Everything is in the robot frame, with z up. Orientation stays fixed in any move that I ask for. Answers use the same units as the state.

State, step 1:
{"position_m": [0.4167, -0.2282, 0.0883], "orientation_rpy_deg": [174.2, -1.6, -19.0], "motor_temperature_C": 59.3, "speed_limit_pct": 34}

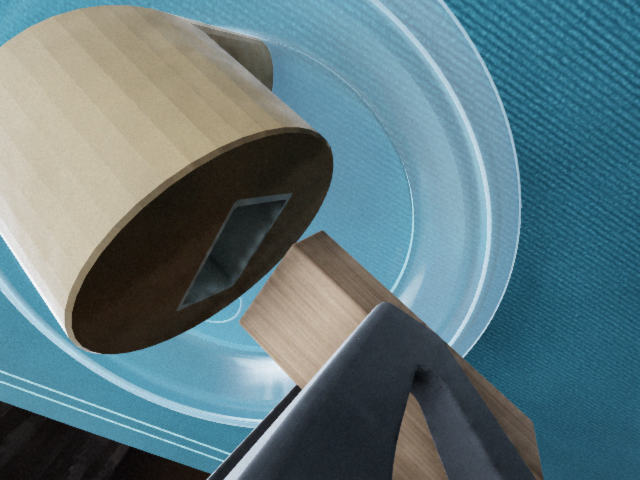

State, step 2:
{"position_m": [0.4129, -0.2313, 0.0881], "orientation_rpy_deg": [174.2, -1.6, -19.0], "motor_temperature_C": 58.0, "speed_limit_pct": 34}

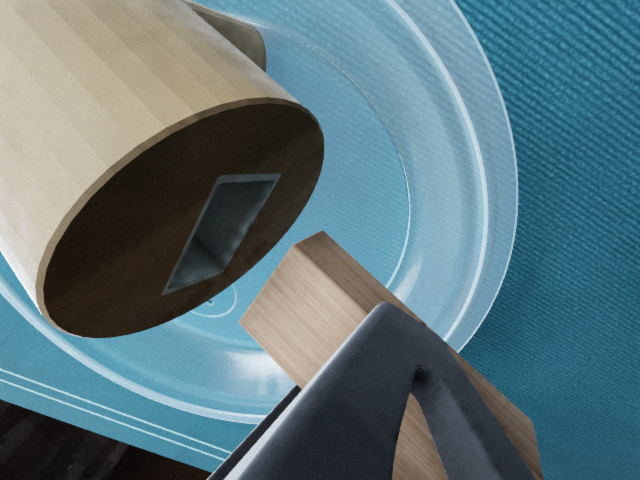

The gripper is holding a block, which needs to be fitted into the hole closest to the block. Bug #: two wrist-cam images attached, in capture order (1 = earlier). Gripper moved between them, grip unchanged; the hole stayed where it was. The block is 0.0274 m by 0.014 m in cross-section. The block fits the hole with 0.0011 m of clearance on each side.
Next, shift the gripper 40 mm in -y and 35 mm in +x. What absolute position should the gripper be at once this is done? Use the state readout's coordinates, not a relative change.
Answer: [0.4479, -0.2713, 0.0881]
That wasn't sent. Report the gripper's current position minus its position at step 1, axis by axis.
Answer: [-0.0038, -0.0031, -0.0002]
